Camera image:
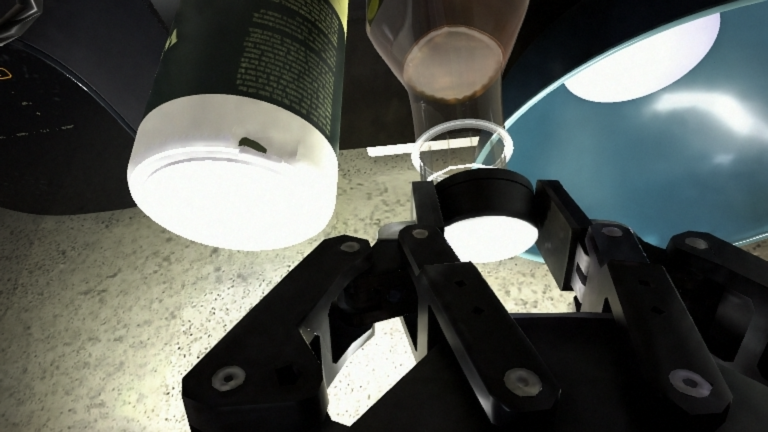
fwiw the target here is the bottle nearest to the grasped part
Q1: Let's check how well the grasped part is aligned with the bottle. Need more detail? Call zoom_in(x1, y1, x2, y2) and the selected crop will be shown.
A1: zoom_in(390, 80, 580, 270)
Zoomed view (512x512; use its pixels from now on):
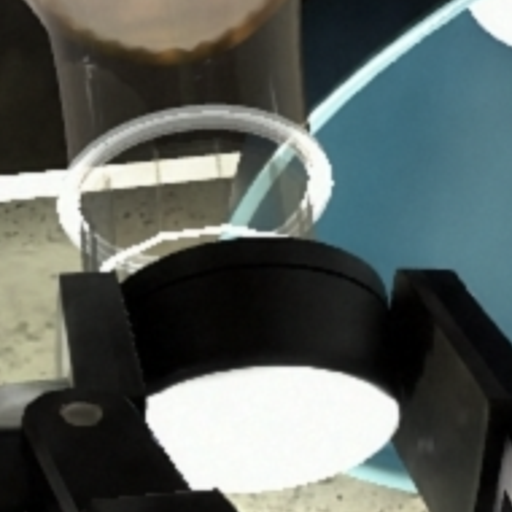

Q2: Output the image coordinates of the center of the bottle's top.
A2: (201, 295)

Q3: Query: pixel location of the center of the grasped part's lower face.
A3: (238, 316)

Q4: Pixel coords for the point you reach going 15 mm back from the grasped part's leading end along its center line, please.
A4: (251, 414)

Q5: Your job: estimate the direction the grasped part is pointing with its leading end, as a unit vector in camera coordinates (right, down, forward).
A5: [-0.01, -0.86, 0.51]

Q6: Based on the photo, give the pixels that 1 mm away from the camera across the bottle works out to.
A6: 3.9

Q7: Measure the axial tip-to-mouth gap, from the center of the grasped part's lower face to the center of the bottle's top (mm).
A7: 5.3 mm

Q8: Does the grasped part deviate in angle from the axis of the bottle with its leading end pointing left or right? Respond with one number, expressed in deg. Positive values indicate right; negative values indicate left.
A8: -1

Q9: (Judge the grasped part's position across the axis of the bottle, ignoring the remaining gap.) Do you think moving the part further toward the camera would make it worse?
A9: Yes

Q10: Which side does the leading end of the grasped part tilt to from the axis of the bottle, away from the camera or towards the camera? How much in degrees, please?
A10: Away, 1 degree
